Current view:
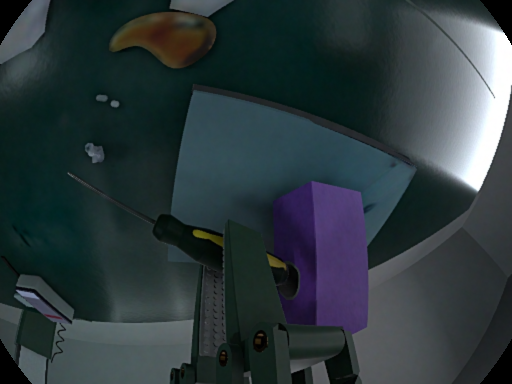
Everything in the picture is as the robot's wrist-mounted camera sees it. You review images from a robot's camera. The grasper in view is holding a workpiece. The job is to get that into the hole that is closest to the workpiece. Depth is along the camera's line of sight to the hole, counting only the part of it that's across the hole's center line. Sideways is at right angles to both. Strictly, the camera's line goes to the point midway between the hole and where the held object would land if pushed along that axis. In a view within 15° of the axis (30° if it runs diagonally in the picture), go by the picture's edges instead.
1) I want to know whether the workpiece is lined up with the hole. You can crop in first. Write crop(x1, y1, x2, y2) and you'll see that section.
crop(160, 184, 360, 384)
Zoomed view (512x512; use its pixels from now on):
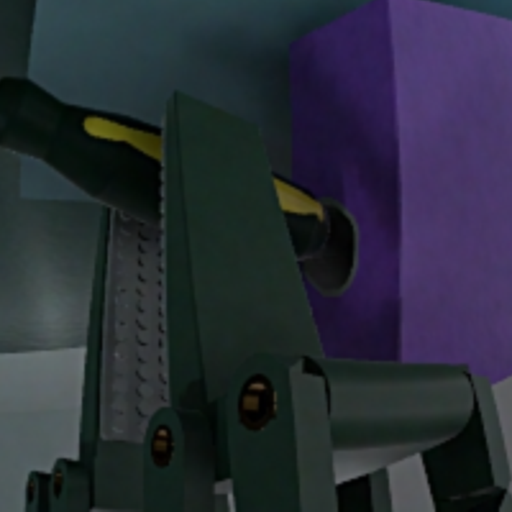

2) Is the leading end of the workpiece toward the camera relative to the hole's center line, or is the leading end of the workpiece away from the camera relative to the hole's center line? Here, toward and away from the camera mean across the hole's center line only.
toward

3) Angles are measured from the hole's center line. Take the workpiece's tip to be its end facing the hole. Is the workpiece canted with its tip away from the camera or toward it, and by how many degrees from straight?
Tip away from the camera, 8°

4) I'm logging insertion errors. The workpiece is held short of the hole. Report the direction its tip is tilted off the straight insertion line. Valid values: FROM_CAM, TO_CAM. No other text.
FROM_CAM

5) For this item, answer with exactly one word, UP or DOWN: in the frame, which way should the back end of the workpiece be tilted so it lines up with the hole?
DOWN

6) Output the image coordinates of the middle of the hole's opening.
[327, 247]

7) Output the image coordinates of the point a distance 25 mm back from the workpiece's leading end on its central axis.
[243, 209]

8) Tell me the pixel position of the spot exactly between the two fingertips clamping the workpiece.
[177, 170]

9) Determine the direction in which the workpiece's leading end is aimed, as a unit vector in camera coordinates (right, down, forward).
[0.81, 0.46, 0.36]

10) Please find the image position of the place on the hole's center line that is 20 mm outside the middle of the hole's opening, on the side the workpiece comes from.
[267, 252]
